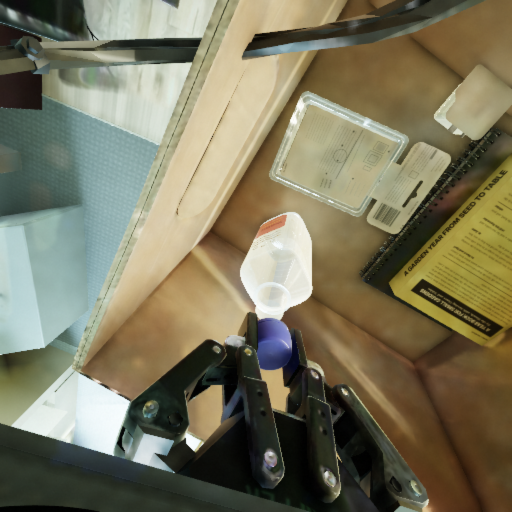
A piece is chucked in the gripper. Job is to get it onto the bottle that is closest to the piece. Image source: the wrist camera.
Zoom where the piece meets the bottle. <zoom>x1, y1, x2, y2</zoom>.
<zoom>230, 280, 340, 390</zoom>
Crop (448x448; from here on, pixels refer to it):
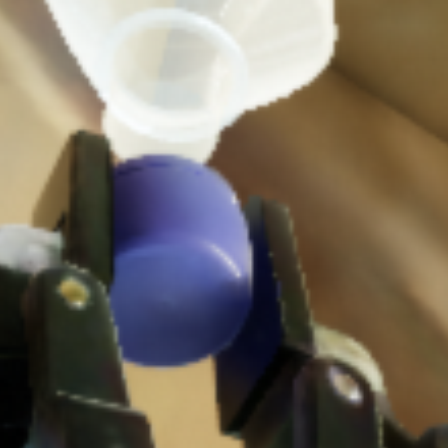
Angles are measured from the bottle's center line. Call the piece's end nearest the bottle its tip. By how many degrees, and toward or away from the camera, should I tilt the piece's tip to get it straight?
4 degrees, toward the camera.
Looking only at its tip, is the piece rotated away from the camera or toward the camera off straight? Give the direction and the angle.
Away from the camera, 4°
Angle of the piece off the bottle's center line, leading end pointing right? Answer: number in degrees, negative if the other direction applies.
-9
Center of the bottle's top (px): [160, 129]
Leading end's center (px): [158, 218]
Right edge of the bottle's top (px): [217, 141]
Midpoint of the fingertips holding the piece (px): [160, 203]
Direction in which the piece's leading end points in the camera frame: [0.01, -0.39, 0.92]
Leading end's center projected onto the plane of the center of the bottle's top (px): [176, 128]
